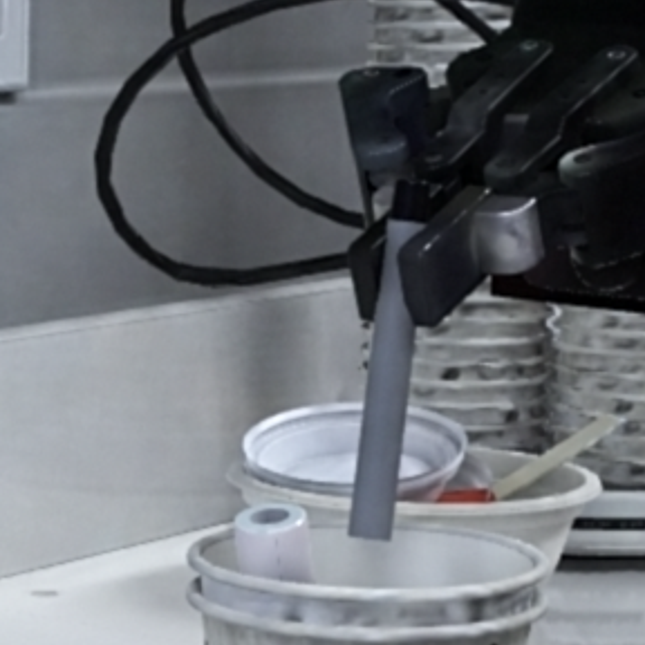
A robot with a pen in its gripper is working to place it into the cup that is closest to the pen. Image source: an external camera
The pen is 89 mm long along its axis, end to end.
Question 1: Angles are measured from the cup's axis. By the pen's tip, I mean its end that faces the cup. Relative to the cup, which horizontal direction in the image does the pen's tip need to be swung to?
Right
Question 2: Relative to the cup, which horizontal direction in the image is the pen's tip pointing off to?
Left
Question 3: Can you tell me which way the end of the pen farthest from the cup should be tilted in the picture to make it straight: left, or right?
Left
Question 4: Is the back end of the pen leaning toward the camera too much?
No
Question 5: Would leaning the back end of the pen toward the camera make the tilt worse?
No
